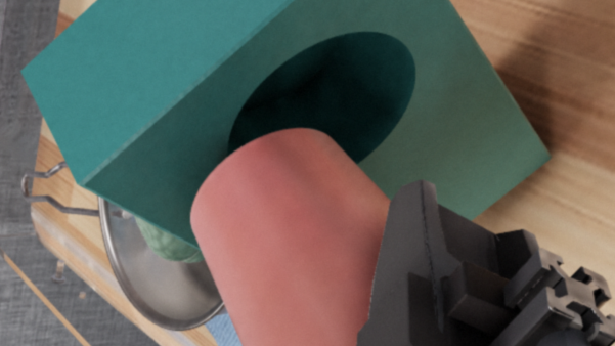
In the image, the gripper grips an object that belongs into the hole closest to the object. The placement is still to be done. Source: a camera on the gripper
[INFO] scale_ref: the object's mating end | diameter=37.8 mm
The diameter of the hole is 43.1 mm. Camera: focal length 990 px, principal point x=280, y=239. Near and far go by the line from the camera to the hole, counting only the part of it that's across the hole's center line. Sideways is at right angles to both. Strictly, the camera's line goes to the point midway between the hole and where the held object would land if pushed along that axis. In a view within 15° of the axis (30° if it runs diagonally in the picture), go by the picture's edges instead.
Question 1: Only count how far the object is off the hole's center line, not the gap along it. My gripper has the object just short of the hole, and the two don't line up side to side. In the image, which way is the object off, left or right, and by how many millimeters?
Left, 17.5 mm

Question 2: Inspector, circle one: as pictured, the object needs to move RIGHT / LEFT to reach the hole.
Right

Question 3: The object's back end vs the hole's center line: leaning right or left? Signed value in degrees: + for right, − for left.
+0.8

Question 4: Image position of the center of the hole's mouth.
x=324, y=118

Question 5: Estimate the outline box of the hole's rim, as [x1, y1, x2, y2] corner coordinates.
[227, 32, 415, 193]

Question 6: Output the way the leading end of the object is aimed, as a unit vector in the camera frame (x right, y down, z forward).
[-0.46, -0.71, 0.53]

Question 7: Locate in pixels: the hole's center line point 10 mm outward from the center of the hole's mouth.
x=348, y=151

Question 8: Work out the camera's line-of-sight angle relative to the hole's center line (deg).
54.5°

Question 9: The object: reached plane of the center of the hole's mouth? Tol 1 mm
No

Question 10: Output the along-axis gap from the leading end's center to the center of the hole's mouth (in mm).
9.6 mm

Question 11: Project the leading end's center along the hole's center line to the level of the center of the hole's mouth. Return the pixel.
x=244, y=156
